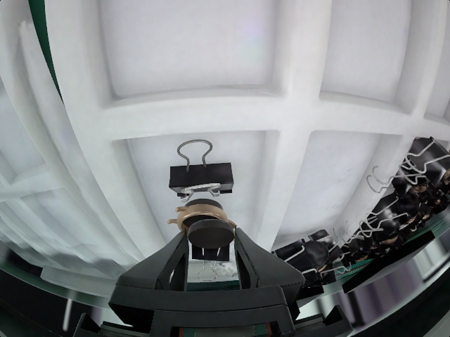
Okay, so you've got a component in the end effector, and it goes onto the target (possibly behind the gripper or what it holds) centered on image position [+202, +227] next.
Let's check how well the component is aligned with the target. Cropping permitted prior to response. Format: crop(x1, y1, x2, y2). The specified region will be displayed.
crop(140, 140, 270, 270)
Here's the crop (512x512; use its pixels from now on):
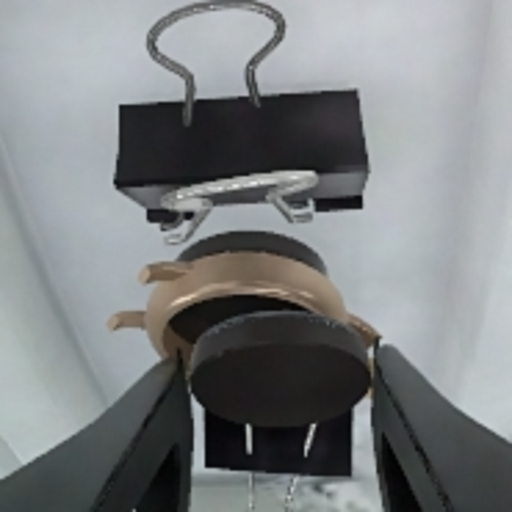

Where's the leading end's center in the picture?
(279, 358)

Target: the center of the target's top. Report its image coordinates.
(245, 343)

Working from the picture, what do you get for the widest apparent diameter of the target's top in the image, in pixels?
191 px

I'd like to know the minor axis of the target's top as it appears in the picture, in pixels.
102 px

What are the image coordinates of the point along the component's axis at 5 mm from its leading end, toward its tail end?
(280, 380)

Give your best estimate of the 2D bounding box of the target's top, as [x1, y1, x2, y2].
[149, 287, 340, 389]

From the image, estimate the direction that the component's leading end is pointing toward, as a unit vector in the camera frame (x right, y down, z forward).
[-0.07, -0.65, 0.76]

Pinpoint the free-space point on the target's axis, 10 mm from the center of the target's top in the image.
(246, 385)

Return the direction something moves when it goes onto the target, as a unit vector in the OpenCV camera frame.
[-0.08, -0.64, 0.76]

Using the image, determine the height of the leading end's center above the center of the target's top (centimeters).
0.7 cm

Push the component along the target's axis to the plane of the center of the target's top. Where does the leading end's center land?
(278, 329)

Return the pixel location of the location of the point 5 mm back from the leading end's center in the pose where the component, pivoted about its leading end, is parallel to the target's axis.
(280, 380)

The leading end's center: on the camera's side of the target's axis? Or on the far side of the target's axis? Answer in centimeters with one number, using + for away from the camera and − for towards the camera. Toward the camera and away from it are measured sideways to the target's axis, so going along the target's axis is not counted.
-0.5

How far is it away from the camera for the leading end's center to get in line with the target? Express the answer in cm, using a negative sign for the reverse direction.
+0.5
